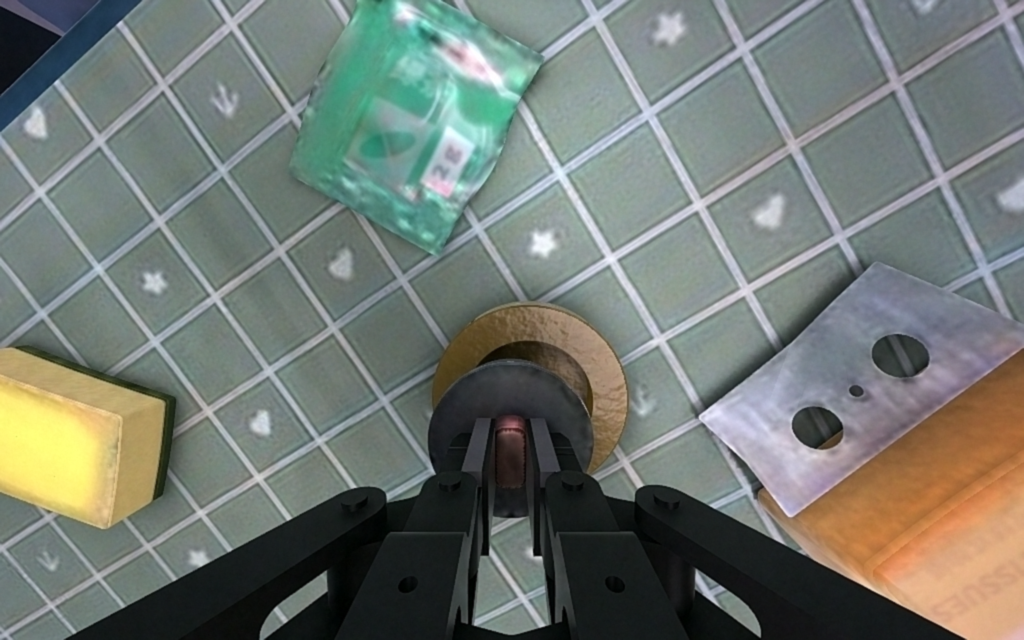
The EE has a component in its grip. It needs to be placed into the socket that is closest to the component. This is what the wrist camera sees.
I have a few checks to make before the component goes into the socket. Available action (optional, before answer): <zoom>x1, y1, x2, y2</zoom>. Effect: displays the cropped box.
<zoom>310, 210, 610, 510</zoom>
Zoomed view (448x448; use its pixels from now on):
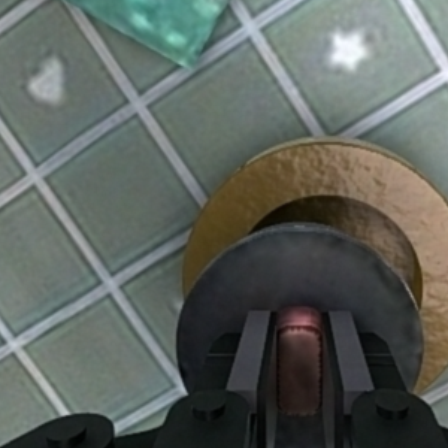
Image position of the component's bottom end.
(300, 317)
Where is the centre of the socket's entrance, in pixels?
(326, 288)
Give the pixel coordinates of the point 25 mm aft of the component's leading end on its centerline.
(299, 368)
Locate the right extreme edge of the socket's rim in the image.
(422, 298)
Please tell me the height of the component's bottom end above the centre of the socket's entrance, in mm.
24 mm
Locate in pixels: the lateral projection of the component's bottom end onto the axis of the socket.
(325, 322)
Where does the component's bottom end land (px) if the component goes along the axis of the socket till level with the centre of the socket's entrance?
(304, 284)
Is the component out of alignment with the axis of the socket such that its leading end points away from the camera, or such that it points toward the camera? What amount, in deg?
Toward, 0.4°
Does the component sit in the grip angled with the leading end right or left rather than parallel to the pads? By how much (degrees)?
Right, 0.4°
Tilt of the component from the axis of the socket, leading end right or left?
Left
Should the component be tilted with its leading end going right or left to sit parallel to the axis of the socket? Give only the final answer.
Right
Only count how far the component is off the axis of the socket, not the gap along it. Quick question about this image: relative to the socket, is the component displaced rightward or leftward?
It's displaced leftward.
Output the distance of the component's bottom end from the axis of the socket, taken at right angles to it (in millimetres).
7 mm
